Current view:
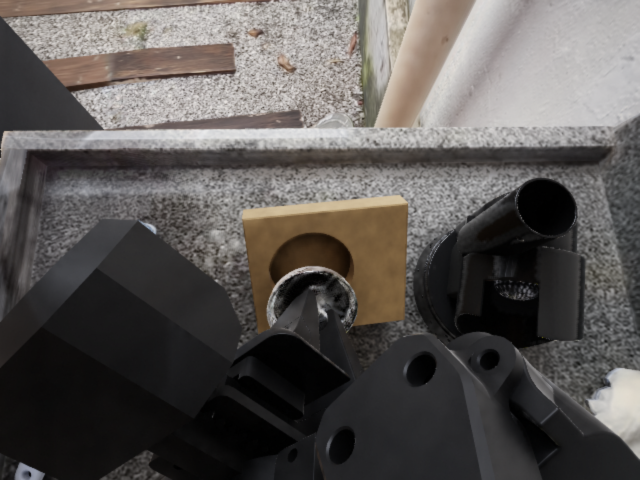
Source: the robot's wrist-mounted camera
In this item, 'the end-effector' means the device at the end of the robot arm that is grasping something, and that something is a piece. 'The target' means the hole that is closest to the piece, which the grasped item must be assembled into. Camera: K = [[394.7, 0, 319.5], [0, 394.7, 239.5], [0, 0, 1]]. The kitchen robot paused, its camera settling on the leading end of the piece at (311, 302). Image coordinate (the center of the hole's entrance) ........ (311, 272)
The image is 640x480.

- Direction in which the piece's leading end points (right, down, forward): [-0.13, -0.39, 0.91]
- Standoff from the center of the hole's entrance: 19.1 mm
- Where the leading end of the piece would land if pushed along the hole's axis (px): (307, 284)
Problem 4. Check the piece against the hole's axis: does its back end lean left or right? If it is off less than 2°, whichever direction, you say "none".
none
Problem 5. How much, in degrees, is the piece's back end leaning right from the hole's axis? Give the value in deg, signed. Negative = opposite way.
0
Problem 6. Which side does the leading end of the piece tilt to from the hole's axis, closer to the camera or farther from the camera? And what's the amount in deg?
Closer, 1°
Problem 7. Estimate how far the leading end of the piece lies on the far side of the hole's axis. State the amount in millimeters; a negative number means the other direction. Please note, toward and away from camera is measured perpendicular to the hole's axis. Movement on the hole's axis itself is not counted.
6.7
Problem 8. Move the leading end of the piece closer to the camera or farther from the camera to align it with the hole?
Closer
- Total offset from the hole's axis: 7.8 mm
